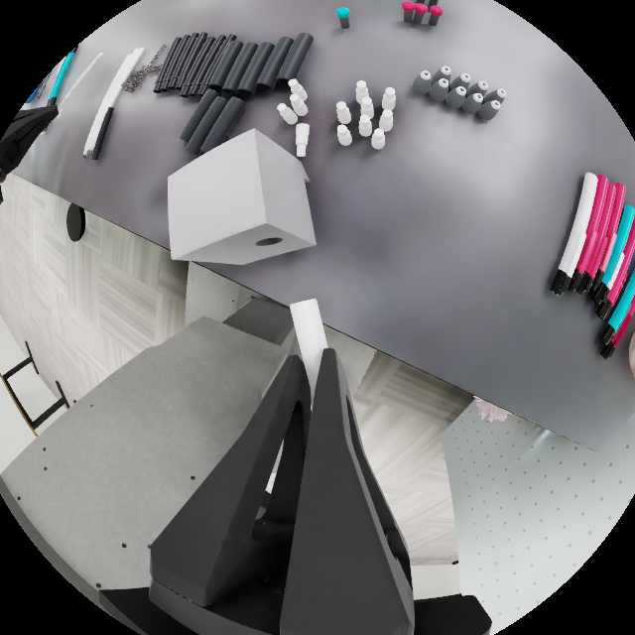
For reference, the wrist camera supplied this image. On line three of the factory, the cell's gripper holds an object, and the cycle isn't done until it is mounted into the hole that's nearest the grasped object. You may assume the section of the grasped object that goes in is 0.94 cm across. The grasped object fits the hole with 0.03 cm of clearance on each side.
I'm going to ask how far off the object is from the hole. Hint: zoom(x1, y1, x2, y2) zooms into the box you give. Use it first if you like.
zoom(170, 150, 370, 350)
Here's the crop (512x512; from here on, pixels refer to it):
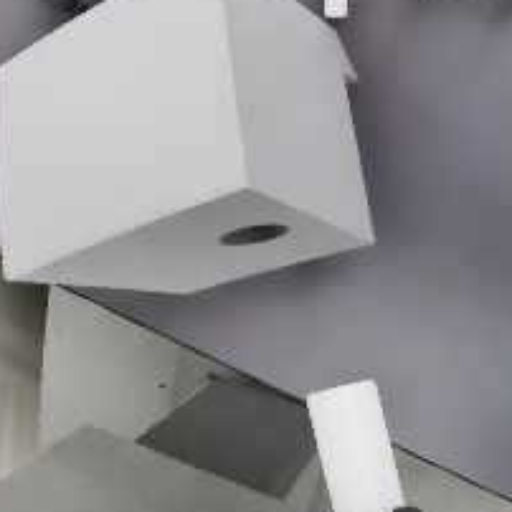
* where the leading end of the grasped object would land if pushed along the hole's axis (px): (310, 221)
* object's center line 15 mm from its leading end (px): (366, 495)
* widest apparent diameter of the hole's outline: 73 px
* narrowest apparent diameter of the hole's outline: 18 px
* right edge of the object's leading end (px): (374, 379)
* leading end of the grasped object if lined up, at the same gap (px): (282, 398)
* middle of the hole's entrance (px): (254, 235)
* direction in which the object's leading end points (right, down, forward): [-0.23, -0.97, -0.06]
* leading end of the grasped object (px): (339, 387)
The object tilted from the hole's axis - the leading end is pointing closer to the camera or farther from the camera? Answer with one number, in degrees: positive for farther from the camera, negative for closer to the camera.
2
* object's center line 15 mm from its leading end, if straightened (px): (359, 495)
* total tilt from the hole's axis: 4 deg
